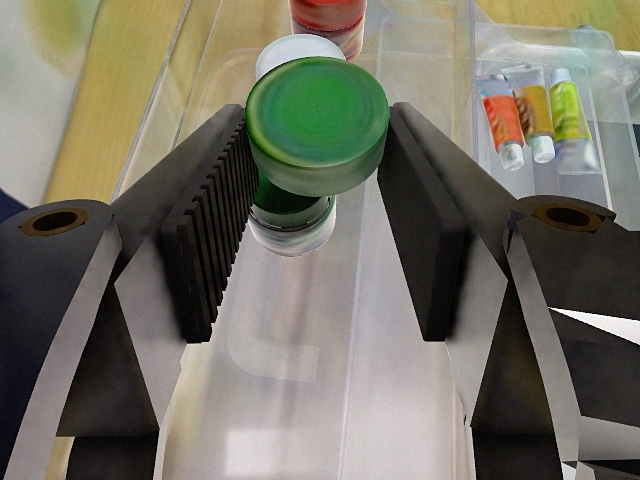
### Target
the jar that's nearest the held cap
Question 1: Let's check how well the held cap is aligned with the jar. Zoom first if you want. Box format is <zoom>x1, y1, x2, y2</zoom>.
<zoom>200, 50, 480, 330</zoom>
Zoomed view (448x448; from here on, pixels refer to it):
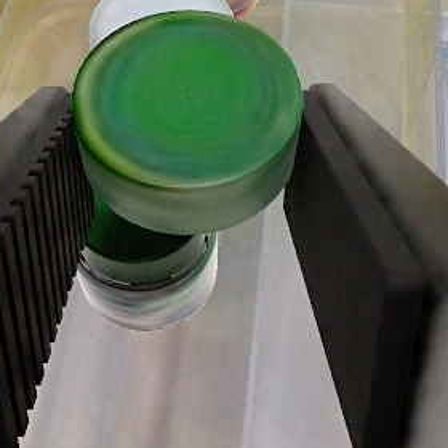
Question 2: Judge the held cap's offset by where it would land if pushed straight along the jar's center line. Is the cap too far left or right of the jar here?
right
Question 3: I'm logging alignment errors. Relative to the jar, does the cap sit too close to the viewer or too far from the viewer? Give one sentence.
It sits too close to the viewer.
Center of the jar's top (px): (137, 202)
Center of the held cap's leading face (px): (188, 144)
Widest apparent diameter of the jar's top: 139 px
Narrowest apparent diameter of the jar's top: 116 px
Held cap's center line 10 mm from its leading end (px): (187, 99)
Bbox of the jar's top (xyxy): [68, 146, 206, 263]
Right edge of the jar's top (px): (206, 195)
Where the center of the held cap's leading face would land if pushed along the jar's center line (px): (192, 238)
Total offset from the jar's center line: 14.1 mm
